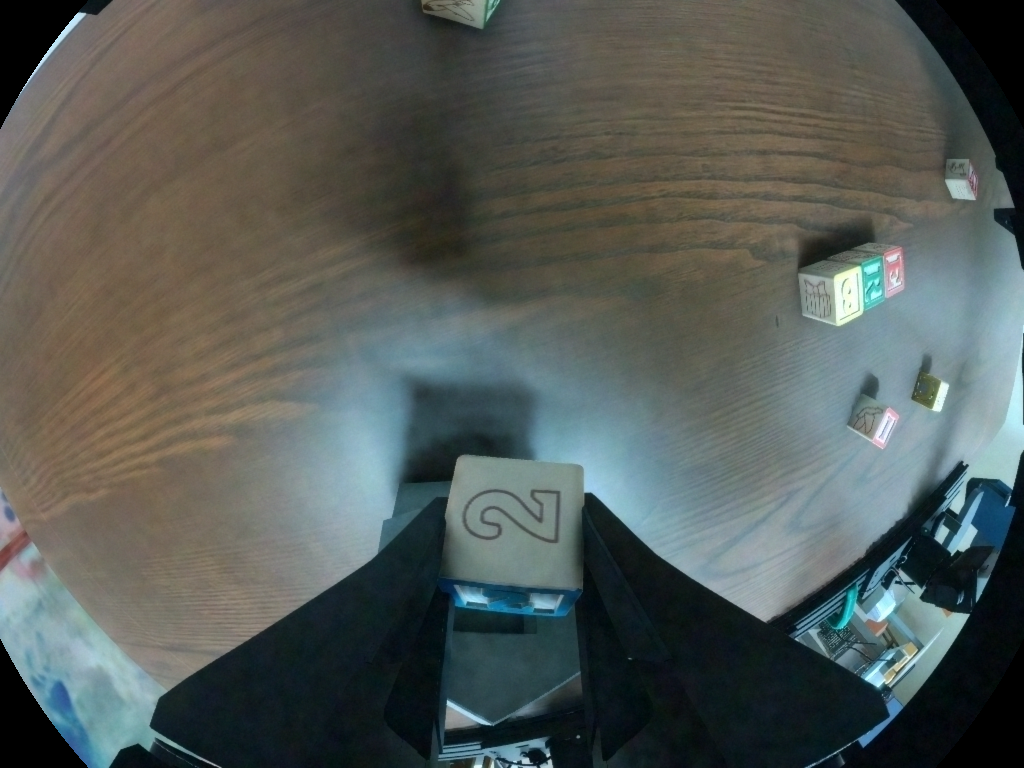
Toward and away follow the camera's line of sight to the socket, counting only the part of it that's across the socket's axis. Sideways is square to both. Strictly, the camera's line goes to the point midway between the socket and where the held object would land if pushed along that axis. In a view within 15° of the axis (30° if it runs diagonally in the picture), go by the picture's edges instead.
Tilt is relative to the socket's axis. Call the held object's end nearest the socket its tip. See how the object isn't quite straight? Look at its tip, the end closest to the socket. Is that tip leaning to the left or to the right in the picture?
Right
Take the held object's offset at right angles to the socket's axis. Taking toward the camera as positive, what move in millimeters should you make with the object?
-2.5 mm
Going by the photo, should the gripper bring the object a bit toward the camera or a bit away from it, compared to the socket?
A bit away from the camera, 2.5 mm.
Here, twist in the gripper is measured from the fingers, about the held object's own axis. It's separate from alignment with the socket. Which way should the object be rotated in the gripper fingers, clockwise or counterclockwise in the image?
Counterclockwise
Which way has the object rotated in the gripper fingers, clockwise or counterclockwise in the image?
Clockwise
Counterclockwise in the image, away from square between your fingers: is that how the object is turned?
No
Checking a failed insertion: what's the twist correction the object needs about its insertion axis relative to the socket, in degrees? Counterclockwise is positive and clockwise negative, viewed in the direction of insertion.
7°
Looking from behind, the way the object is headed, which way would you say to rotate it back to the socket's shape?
Counterclockwise.
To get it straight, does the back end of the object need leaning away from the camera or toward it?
Away from the camera
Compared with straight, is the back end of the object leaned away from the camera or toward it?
Toward the camera
